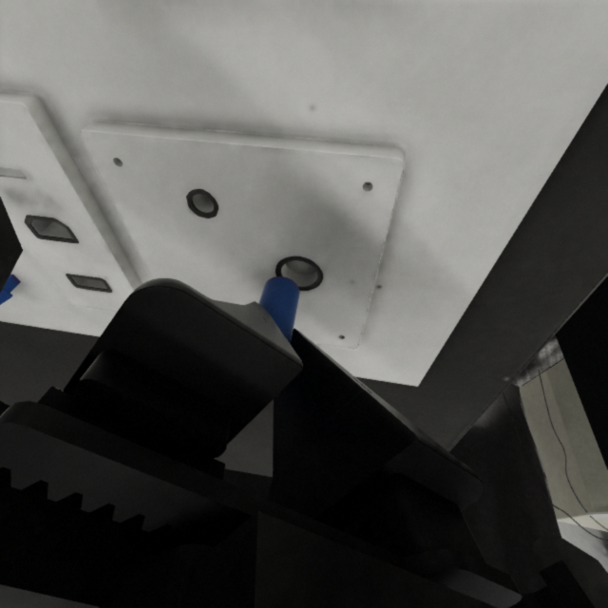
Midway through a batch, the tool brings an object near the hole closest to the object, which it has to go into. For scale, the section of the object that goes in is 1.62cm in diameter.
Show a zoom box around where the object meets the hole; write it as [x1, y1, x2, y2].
[230, 240, 340, 350]
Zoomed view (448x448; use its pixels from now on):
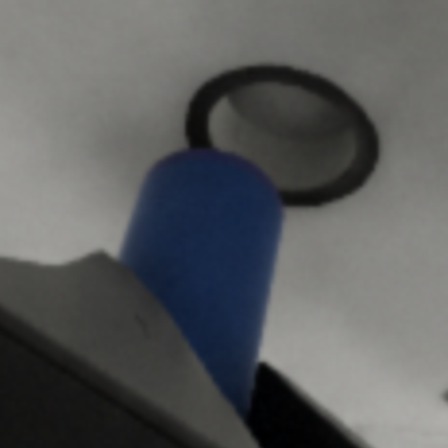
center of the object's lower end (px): (211, 205)
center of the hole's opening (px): (281, 139)
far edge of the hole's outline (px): (267, 188)
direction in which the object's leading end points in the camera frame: [0.11, -0.64, 0.76]
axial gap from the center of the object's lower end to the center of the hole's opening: 8 mm
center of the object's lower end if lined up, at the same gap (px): (267, 195)
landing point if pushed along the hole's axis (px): (227, 150)
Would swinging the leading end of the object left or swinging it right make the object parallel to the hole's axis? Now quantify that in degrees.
right, 1°
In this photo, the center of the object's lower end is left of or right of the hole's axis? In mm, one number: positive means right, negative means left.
-6
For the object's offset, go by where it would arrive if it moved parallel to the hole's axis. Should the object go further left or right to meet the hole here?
right
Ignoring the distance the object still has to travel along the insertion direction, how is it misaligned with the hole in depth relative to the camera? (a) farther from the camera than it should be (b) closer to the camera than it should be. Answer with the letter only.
a
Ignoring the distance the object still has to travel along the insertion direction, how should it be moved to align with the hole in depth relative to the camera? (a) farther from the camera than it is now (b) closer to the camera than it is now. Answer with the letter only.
b
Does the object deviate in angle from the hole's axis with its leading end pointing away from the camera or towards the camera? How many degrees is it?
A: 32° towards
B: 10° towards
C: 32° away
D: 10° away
D
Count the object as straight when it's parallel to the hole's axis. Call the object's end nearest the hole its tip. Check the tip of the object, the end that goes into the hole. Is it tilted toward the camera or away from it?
Away from it
